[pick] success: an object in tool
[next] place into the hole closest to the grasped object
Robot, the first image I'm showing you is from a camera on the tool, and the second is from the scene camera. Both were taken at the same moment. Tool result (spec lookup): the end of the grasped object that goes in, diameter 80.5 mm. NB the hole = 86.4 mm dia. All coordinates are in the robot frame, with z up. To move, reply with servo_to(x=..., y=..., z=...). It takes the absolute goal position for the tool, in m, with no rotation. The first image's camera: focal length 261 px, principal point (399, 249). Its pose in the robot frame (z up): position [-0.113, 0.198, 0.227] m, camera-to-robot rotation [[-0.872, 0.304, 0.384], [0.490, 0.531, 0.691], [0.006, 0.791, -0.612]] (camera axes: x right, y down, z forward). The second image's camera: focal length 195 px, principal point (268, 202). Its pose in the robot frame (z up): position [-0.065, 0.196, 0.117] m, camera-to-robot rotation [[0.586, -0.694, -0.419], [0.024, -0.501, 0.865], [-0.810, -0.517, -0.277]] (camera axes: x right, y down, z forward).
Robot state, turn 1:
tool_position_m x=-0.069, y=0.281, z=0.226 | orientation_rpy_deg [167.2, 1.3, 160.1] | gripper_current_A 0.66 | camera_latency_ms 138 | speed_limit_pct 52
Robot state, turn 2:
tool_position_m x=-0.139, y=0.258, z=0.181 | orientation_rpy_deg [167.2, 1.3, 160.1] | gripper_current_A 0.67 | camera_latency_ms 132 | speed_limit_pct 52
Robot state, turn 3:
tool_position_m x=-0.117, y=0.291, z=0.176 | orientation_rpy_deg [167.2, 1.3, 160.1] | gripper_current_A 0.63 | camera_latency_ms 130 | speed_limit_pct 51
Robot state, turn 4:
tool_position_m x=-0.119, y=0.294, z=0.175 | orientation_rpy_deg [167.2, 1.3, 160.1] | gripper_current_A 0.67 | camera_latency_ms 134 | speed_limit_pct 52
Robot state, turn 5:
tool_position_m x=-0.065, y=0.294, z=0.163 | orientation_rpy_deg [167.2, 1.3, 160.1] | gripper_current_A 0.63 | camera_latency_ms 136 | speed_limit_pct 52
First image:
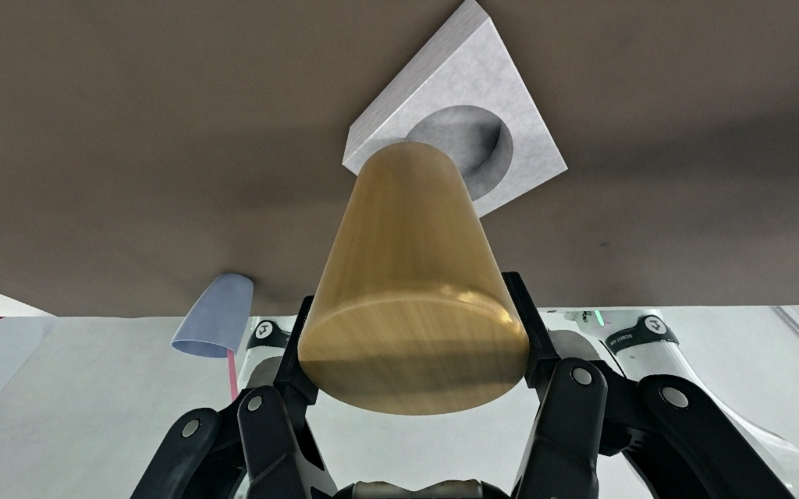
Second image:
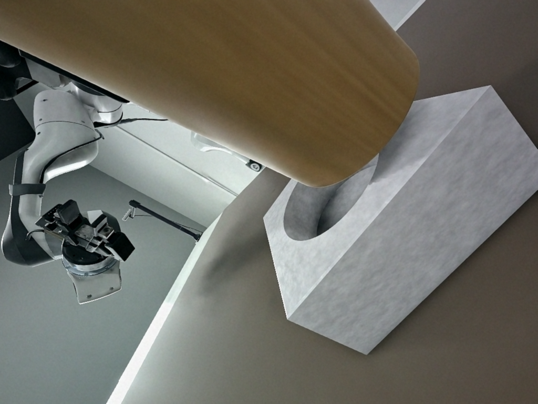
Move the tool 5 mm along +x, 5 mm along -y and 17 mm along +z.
servo_to(x=-0.060, y=0.289, z=0.180)
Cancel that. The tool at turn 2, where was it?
x=-0.139, y=0.258, z=0.181
